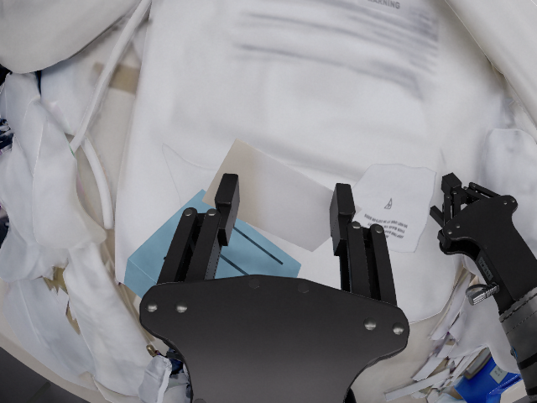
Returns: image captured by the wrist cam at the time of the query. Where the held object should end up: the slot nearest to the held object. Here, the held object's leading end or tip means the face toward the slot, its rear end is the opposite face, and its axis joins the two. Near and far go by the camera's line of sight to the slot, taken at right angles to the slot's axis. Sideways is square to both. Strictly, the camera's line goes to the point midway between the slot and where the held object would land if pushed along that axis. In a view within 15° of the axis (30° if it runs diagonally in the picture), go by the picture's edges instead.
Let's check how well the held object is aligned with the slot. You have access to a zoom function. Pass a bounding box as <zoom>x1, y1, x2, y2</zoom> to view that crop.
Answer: <zoom>110, 70, 360, 320</zoom>
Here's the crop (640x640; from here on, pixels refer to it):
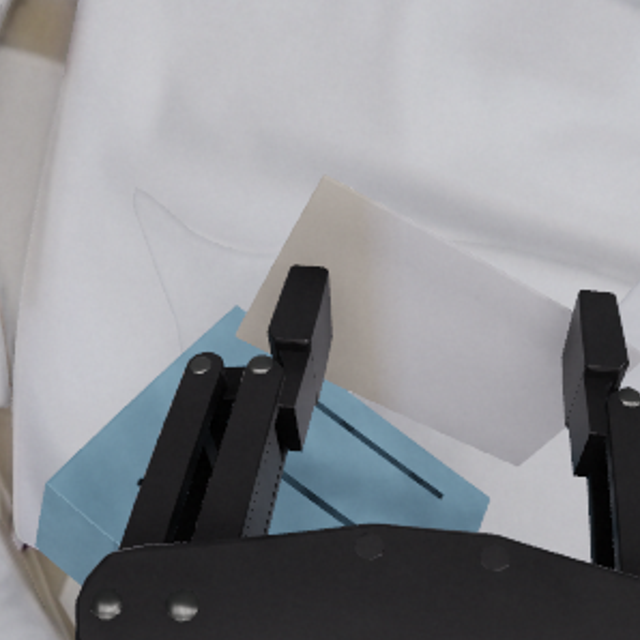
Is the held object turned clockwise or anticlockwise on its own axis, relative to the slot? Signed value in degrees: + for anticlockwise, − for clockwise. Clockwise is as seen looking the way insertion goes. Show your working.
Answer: Across its leading end, its midline runs from (236, 336) to (516, 465)
Matched to the slot, that would run from (256, 308) to (511, 499)
So it's rolled about 17° anticlockwise
Answer: 17
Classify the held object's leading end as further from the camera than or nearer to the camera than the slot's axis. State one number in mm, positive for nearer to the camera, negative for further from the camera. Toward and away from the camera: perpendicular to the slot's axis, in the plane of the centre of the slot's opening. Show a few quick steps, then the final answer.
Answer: Leading end at (385, 406), slot at (306, 492)
Gap along the axis ≈ 52.1 mm
Pushed straight in, it lands at (294, 507)
Its miss has a component of 18.9 px nearer to the camera
Scale that way ≈ 2.82 px/mm
Offset = 18.9 / 2.82 = 6.7 mm
Answer: 6.7
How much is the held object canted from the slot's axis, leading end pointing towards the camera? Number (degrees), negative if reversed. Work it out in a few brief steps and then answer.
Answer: If it were straight, the held object would be seen about 47° from end-on
It's seen about 47° from end-on
Its rear end leans 47 - 47 = 0°
Answer: 0
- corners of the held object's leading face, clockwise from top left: (237, 334), (516, 463), (516, 467), (236, 338)
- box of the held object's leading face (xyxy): [236, 334, 516, 467]
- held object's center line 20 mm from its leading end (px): (432, 353)
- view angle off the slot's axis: 37°
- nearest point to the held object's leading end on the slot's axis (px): (397, 390)
